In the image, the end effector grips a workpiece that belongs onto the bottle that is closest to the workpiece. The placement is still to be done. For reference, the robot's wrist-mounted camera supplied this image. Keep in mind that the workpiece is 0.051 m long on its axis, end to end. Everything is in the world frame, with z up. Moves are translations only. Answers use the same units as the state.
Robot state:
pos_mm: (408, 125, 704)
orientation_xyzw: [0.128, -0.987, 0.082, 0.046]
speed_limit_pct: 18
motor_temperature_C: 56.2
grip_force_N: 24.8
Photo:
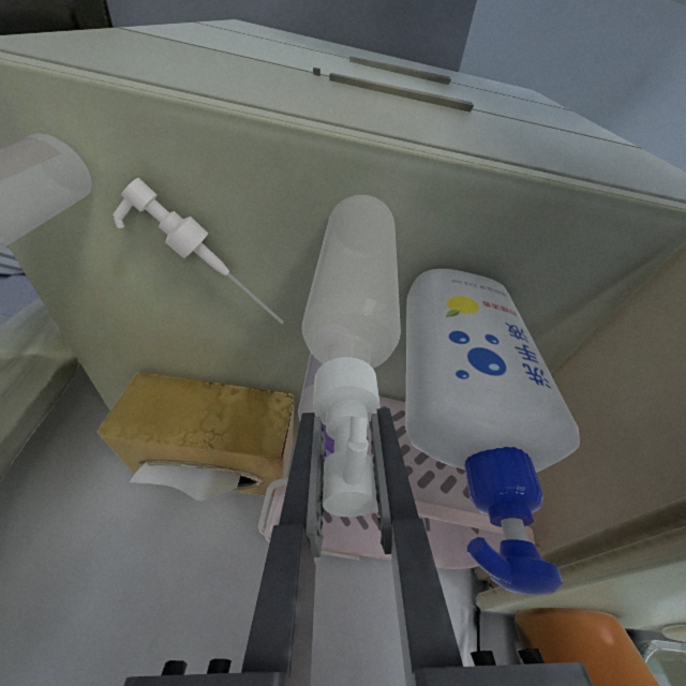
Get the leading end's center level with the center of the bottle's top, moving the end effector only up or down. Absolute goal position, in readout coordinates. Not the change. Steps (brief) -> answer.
Now at (408, 125, 704)
Move by (0, 0, -14)
x: 408 + 0 = 408
y: 125 + 0 = 125
z: 704 - 14 = 690
=> (408, 125, 690)
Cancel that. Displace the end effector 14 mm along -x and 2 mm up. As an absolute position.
(394, 125, 706)
